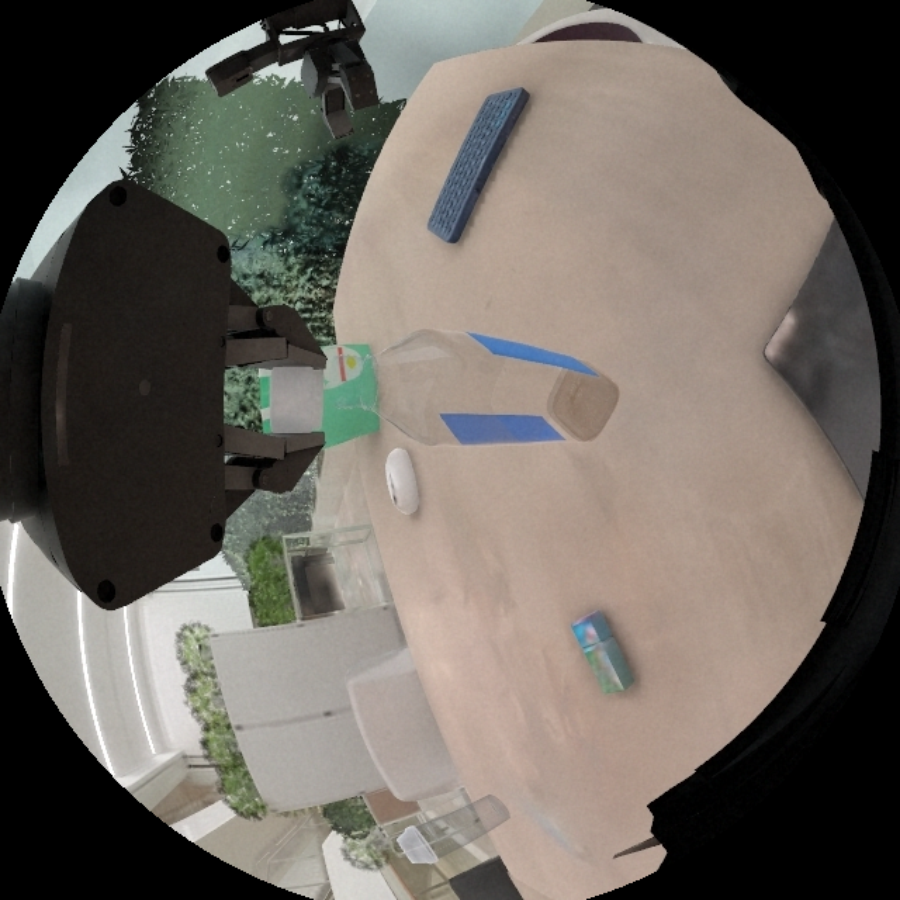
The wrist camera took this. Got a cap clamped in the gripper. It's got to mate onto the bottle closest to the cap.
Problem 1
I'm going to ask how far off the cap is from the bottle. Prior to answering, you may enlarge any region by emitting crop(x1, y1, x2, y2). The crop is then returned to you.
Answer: crop(230, 320, 380, 470)
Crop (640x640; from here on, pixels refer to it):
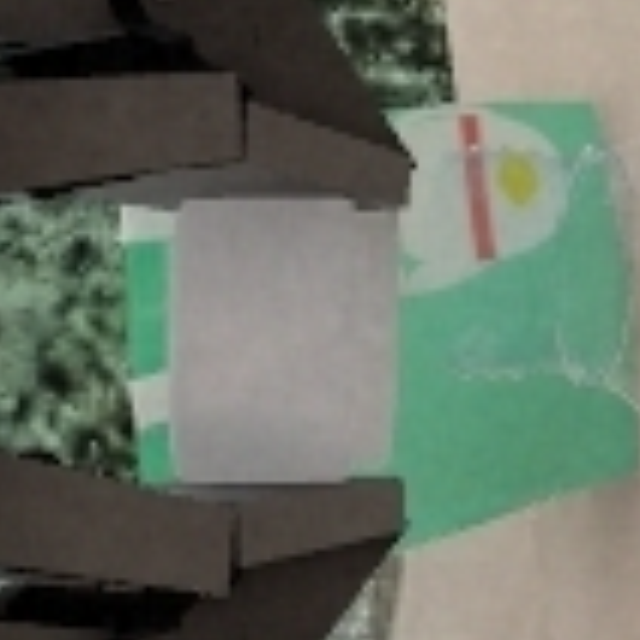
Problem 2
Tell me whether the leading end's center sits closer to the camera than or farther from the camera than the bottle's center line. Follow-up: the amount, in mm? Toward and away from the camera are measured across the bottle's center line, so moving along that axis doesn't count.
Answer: Unclear from this view: somewhere between 4.0 mm closer and 11.0 mm farther. A closer look or another angle would help.
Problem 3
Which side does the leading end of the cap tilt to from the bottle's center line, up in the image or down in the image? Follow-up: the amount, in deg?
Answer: 0 degrees
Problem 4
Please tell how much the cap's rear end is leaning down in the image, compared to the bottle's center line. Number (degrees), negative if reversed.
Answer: 0
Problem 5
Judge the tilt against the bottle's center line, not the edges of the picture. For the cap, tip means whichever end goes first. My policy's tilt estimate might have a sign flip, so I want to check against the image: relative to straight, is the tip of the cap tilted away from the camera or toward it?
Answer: The tip is tilted toward the camera.
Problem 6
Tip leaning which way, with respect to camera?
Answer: Toward the camera.
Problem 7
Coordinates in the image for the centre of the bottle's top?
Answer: (458, 260)
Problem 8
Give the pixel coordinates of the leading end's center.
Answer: (385, 339)
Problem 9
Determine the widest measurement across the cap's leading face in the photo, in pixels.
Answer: 256
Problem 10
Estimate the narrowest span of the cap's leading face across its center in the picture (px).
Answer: 24
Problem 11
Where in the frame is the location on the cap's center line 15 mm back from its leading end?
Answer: (256, 339)
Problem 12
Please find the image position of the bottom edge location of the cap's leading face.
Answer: (383, 466)
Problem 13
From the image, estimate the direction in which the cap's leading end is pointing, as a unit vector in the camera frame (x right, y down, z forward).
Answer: [0.88, -0.03, 0.48]
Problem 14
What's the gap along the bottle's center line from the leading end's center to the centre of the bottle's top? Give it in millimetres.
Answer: 7.9 mm
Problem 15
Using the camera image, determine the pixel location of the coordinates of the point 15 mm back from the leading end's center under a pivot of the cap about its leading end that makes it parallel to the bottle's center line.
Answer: (256, 339)
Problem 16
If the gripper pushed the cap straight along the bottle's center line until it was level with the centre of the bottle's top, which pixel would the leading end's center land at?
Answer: (451, 339)
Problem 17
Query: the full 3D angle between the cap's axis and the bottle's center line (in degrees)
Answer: 4
